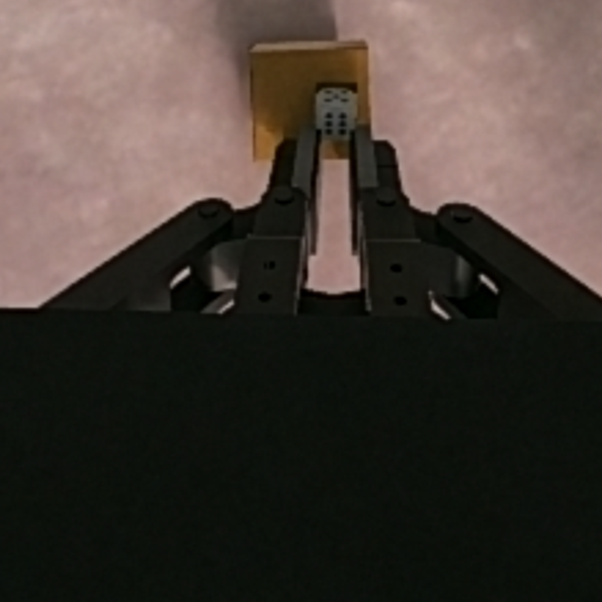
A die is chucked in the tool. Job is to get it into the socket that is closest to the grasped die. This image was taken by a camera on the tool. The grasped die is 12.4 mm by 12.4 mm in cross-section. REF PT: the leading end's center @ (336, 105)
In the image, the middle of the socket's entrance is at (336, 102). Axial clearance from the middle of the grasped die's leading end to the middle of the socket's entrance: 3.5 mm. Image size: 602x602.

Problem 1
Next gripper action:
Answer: Swing the die's rear end 16° up in the image, pivoting on its leading end. Turn it 3° counterclockwise, as seen from its rear end. Then guide it straight in.
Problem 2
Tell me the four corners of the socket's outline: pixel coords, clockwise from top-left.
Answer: (314, 82), (356, 81), (358, 122), (316, 124)
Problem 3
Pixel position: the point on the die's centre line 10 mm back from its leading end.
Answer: (335, 120)
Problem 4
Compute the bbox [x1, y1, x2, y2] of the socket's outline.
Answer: [314, 81, 358, 124]
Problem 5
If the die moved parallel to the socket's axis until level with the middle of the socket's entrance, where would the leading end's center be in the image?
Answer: (336, 103)
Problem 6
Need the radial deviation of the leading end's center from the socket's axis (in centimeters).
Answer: 0.02 cm
